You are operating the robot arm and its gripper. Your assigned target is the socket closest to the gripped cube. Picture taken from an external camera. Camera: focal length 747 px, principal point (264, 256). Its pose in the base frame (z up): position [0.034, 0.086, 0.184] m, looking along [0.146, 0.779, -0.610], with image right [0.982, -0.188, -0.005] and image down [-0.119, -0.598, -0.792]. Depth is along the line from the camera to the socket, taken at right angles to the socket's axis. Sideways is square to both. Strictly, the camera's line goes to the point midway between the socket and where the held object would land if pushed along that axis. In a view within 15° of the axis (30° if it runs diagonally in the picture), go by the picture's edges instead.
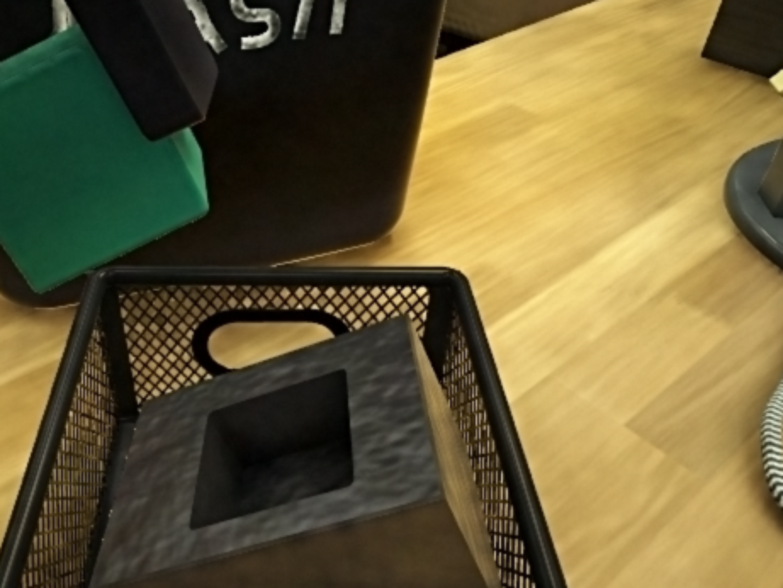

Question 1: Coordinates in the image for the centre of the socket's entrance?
(272, 443)

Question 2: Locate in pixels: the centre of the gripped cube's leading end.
(127, 219)

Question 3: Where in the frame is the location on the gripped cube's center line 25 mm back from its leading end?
(31, 59)

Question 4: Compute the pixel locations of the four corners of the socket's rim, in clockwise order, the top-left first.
(208, 412), (346, 367), (354, 484), (187, 531)

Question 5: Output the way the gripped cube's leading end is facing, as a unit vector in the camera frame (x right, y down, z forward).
[0.42, 0.80, 0.44]

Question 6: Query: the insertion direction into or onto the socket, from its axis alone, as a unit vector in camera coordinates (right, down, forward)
[0.42, 0.80, 0.43]

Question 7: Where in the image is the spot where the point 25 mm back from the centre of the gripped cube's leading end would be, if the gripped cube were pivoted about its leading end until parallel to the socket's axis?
(31, 59)

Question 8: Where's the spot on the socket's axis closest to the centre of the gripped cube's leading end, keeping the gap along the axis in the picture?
(139, 221)

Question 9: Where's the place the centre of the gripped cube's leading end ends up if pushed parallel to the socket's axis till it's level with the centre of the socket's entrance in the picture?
(259, 436)

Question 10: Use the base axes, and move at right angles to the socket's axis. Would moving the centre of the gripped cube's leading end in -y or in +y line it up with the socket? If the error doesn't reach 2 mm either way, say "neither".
-y

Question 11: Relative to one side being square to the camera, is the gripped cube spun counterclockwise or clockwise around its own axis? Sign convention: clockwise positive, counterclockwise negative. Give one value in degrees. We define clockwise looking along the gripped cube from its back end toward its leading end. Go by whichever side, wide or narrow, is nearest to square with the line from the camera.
14

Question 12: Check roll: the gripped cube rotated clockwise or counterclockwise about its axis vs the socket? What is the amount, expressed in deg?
counterclockwise, 10 deg

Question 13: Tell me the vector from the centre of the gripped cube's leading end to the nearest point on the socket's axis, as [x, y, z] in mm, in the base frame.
[1.7, -3.2, 1.5]

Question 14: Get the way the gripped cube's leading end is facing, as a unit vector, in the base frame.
[0.38, -0.22, -0.90]

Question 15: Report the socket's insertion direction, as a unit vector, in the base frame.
[0.38, -0.22, -0.90]

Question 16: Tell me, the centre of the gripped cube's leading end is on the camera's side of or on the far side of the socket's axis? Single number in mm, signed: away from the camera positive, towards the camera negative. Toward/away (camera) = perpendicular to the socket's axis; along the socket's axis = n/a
3.7

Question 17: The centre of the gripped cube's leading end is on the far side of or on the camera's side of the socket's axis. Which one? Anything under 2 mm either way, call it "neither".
far side
